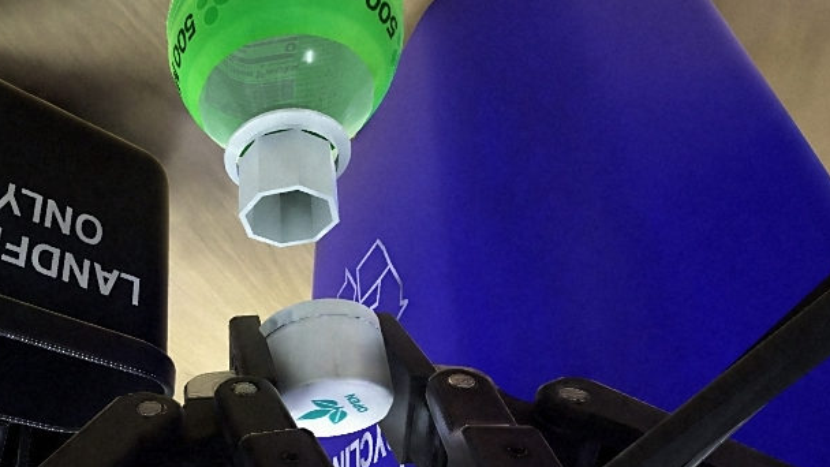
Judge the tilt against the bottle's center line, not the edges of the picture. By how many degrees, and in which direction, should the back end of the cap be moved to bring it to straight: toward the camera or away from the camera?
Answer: 5°, away from the camera
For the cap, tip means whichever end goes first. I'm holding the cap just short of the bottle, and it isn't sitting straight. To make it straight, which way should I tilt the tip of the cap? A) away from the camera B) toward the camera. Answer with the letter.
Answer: B
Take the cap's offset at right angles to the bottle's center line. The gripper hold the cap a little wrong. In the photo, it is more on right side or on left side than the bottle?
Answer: Right side
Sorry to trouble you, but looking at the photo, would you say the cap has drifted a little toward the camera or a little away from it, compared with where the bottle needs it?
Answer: away
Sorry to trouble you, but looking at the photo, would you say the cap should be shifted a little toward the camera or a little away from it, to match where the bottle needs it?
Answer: toward
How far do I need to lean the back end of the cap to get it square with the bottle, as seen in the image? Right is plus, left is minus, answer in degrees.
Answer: -5°
